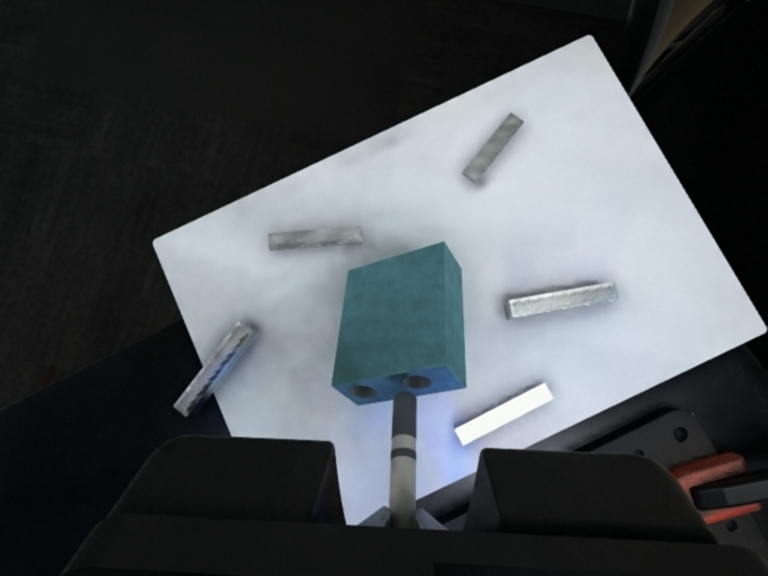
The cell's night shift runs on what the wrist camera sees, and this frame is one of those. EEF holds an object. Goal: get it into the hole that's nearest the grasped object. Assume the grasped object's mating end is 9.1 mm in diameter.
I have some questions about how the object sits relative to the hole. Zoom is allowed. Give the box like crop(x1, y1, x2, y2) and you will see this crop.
crop(350, 330, 470, 450)
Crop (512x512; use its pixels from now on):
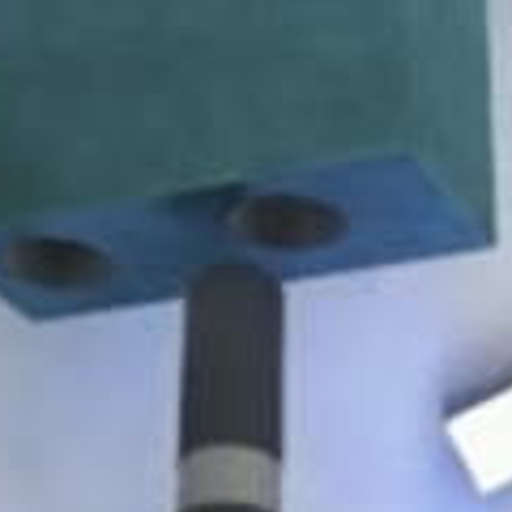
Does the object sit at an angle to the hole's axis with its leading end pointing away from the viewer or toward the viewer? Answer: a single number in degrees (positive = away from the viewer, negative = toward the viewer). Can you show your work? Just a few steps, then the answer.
If it were straight, the object would be seen about 66° from end-on
It's seen about 58° from end-on
Its tail end leans 66 - 58 = 8° toward the viewer, so its leading end points away from the viewer
Answer: 8
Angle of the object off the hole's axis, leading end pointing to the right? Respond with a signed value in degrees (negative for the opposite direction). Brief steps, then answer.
Leading end at (234, 285)
20 mm back along its center line: (229, 491)
If it were straight, that would be at (225, 504)
The difference has a component of 4.1 px to the right
At about 11.77 px/mm, that's 4.1 / 11.77 = 0.3 mm
Its tail end leans asin(0.3 / 20) = 1° that way, so its leading end points to the left
Answer: -1
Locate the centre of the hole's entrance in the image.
(286, 223)
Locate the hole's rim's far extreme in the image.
(284, 248)
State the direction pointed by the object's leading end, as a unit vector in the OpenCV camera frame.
[0.05, -0.71, 0.71]
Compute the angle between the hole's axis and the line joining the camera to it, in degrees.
64
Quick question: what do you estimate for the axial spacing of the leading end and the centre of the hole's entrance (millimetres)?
6.6
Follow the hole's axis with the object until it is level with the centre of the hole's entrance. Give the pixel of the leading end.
(237, 220)
